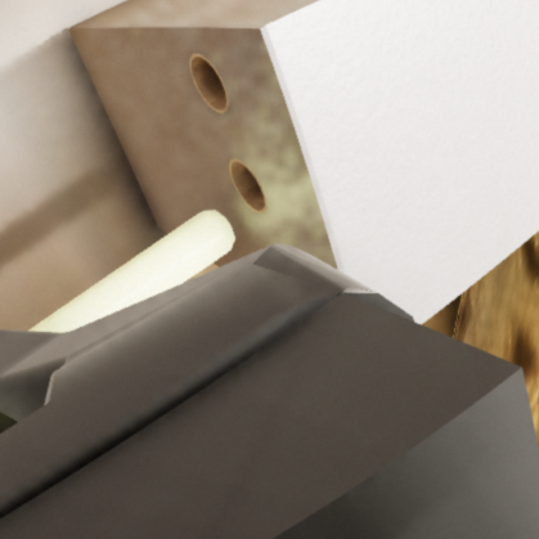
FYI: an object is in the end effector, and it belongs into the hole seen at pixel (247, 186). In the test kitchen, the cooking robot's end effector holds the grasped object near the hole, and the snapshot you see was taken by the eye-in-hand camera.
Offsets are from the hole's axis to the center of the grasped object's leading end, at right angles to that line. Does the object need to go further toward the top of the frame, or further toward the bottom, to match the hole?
Further toward the top
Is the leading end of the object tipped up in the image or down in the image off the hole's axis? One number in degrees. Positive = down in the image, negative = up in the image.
-3
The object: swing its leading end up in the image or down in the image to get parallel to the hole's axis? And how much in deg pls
Down, 3°
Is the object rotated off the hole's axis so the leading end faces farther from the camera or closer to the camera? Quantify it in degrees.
Closer, 5°
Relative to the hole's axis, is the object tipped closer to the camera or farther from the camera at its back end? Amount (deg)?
Farther, 5°
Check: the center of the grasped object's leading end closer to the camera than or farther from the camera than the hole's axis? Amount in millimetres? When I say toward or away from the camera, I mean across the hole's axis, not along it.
Farther, 8 mm
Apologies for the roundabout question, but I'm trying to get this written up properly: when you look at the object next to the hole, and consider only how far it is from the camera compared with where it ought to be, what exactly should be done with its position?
Move it closer to the camera
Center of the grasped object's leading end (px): x=227, y=223
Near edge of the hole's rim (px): x=256, y=180
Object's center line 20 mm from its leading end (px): x=117, y=297
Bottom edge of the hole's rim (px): x=262, y=210
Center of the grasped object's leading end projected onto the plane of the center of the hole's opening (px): x=242, y=214
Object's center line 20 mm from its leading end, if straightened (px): x=114, y=291
